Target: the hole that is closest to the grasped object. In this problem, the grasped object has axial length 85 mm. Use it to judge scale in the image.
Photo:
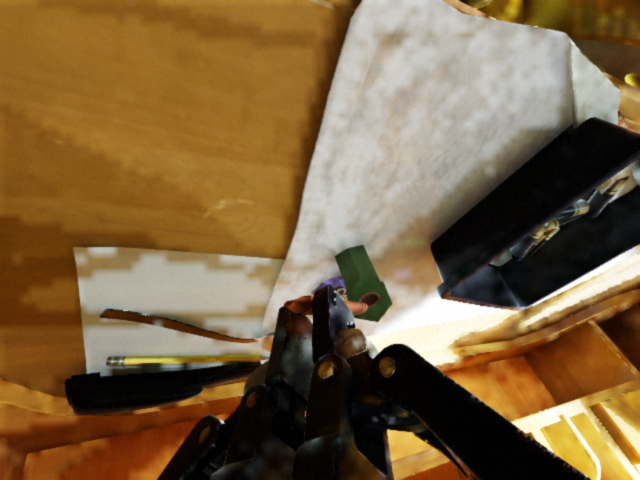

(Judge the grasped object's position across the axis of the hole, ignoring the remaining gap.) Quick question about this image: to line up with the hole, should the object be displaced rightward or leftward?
It should be displaced rightward.
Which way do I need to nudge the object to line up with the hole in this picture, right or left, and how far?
Right, 5.9 mm
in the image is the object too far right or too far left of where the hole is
too far left
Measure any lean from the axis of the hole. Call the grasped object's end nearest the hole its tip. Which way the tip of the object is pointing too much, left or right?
It points too much to the right.
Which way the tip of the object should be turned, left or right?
It should be turned to the left.
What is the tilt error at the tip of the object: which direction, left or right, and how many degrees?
Right, 16°
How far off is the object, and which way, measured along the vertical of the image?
6.1 mm toward the bottom
